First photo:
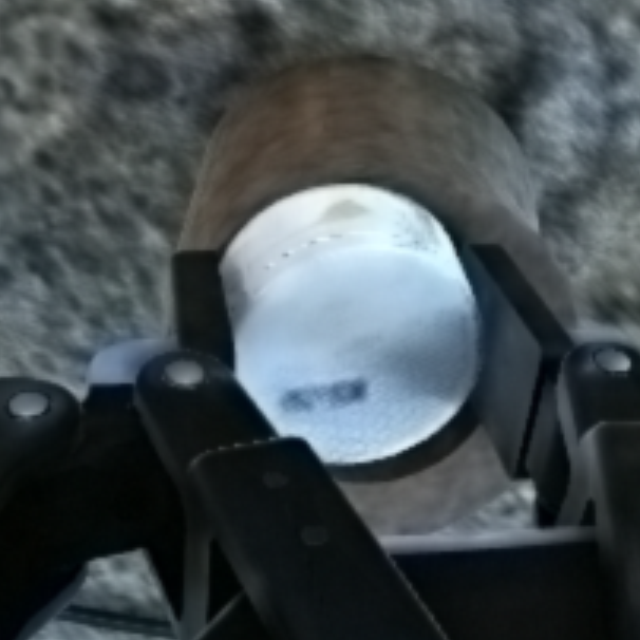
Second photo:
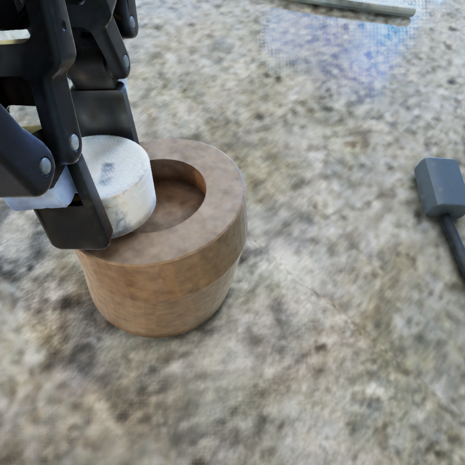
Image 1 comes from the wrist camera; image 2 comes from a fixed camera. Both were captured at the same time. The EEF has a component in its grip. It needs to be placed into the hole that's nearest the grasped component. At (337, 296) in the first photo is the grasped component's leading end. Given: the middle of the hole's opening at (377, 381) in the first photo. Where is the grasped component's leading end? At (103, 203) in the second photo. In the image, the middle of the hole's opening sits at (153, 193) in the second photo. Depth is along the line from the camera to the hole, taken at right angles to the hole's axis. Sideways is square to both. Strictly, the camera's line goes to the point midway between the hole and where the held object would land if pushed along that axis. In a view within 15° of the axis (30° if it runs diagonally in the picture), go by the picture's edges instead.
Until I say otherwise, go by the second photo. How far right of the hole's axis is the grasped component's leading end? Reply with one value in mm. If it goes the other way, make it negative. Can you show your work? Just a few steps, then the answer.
Leading end at (103, 203), hole at (153, 193)
Gap along the axis ≈ 2.6 mm
Pushed straight in, it lands at (105, 207)
Its miss has a component of 49.7 px left
Scale that way ≈ 2.52 px/mm
Offset = 49.7 / 2.52 = 19.7 mm
=> -19.7
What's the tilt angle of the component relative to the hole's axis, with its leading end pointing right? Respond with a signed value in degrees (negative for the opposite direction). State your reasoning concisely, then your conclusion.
Leading end at (103, 203)
10 mm back along its center line: (99, 183)
If it were straight, that would be at (96, 184)
The difference has a component of 2.9 px right
At about 2.71 px/mm, that's 2.9 / 2.71 = 1.1 mm
Its rear end leans asin(1.1 / 10) = 6° that way, so its leading end points left
=> -6
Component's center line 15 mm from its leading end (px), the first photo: (352, 349)
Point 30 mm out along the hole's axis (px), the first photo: (407, 486)
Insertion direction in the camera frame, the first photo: [0.08, -0.46, 0.88]
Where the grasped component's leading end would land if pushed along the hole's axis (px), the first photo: (335, 289)
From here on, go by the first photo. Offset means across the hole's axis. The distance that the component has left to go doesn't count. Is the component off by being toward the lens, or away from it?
Toward the lens, 19.5 mm.
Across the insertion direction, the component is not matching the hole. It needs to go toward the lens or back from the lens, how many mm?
Back from the lens, 19.5 mm.
